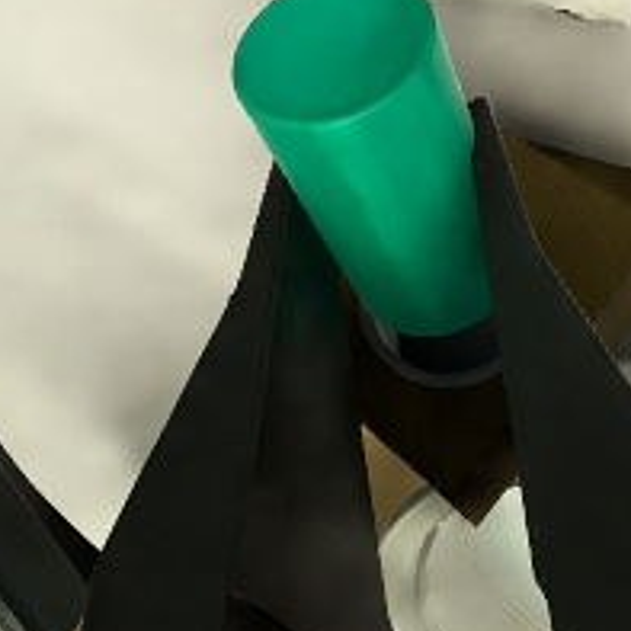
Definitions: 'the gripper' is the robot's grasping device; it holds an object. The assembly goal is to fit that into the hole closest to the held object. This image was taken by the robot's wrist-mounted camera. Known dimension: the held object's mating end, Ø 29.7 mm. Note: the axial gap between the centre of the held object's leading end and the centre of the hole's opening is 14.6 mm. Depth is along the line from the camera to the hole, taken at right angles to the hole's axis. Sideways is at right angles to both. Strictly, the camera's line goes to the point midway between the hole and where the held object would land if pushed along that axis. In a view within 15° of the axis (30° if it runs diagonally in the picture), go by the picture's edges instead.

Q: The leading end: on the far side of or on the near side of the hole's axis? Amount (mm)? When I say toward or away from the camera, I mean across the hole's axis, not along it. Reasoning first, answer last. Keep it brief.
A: Leading end at (434, 262), hole at (448, 295)
Gap along the axis ≈ 14.6 mm
Pushed straight in, it lands at (450, 293)
Its miss has a component of 0.7 px to the far side
Scale that way ≈ 4.89 px/mm
Offset = 0.7 / 4.89 = 0.1 mm
Answer: 0.1 mm to the far side
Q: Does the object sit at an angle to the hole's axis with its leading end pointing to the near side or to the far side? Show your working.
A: If it were straight, the object would be seen about 26° from end-on
It's seen about 33° from end-on
Its rear end leans 33 - 26 = 7° to the far side, so its leading end points to the near side
Answer: near side
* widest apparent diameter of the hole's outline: 159 px
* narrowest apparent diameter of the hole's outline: 148 px
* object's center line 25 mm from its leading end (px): (396, 184)
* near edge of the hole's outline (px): (484, 365)
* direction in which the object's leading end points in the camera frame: [0.34, 0.62, 0.70]
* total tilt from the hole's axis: 7°
